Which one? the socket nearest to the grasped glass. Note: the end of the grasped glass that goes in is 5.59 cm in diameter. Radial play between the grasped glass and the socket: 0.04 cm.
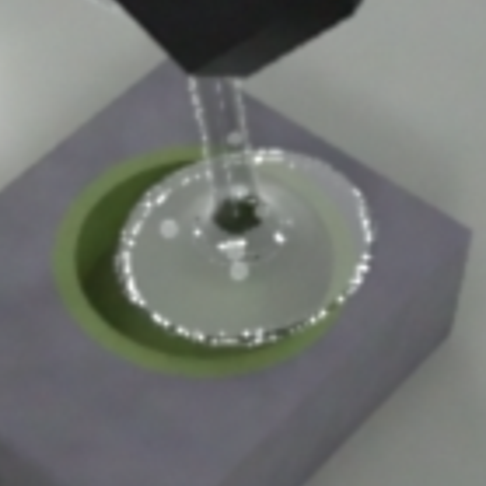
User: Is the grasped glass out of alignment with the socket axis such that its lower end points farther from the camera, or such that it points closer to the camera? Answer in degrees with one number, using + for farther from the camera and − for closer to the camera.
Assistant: -3
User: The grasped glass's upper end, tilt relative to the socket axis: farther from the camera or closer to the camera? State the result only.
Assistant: Farther
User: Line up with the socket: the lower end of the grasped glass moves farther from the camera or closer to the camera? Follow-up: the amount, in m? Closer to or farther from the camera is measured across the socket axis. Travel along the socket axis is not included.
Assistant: 0.0031 m farther
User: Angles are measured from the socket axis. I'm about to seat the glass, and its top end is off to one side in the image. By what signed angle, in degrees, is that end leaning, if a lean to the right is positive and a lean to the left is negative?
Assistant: -9°
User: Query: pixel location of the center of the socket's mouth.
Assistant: (204, 254)
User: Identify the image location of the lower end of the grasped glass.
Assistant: (245, 250)
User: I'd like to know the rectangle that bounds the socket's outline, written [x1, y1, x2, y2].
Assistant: [74, 160, 334, 358]
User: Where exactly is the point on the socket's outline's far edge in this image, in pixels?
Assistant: (209, 159)
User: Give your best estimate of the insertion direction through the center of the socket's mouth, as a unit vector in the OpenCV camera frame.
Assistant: [-0.02, 0.58, 0.81]
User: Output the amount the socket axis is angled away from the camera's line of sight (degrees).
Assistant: 40
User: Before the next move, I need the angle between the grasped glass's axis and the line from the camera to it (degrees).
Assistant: 44
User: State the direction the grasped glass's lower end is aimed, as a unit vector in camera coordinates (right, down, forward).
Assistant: [0.14, 0.63, 0.76]
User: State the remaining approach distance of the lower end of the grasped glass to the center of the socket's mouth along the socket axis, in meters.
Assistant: 0.0056 m
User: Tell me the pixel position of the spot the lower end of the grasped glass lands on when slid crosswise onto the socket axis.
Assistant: (204, 237)
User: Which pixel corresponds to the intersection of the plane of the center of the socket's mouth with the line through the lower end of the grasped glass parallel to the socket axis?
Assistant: (244, 267)
